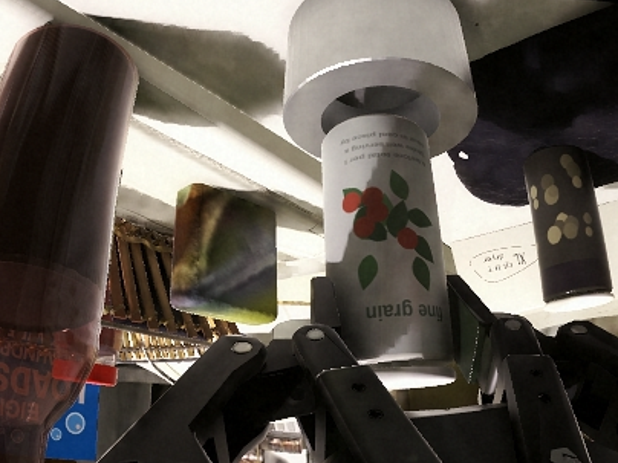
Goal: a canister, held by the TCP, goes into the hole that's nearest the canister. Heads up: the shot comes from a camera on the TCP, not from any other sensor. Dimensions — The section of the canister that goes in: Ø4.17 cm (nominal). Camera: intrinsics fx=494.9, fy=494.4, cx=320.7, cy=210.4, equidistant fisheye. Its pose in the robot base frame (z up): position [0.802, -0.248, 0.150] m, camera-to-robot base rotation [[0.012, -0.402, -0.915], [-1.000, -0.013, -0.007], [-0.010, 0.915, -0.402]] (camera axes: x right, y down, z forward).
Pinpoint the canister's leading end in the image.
(374, 141)

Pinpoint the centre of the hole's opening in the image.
(380, 122)

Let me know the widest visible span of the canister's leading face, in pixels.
103 px

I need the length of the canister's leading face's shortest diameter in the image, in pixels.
55 px

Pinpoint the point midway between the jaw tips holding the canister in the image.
(384, 297)

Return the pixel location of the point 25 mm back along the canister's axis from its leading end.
(378, 199)

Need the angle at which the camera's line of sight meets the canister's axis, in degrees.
58°

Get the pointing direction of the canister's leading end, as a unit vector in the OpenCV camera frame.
[-0.01, -0.91, 0.41]

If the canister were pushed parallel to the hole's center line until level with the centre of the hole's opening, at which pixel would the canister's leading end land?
(374, 134)

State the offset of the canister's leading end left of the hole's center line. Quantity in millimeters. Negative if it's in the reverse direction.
2.8

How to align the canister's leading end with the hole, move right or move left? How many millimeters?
right, 2.8 mm

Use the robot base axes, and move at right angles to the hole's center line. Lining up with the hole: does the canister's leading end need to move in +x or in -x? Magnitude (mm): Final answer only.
+x, 8.4 mm

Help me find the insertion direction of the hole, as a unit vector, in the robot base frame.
[0.00, 0.00, -1.00]

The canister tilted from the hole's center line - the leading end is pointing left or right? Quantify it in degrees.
left, 1°

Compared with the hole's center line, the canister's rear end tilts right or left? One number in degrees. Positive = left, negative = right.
-1

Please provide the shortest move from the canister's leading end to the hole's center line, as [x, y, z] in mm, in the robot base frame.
[8.4, -1.7, 0.0]

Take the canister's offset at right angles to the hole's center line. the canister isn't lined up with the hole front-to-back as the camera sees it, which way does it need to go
forward, toward the camera

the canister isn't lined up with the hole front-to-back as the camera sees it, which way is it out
back, away from the camera
